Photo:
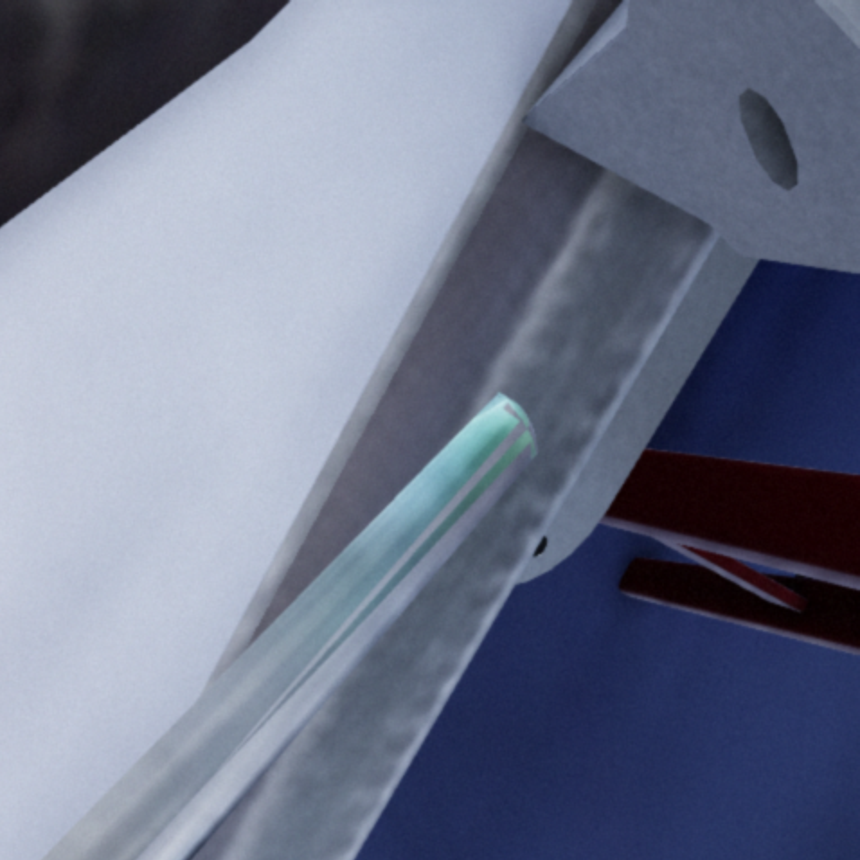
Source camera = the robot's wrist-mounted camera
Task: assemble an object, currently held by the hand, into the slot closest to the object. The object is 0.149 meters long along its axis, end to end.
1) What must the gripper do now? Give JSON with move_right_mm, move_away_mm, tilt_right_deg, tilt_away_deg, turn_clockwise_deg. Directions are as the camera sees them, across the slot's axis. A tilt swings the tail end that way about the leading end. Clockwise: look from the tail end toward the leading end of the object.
{"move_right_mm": 0.0, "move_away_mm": 4.8, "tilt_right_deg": 1, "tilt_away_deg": 2, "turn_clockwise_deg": 0}
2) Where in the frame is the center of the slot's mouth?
x=769, y=140
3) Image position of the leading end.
x=523, y=417
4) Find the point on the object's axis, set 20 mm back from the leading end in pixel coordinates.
x=358, y=599
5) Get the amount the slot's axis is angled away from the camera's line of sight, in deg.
60
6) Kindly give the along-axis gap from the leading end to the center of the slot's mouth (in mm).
31.0
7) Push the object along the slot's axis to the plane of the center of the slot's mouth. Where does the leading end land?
x=794, y=112
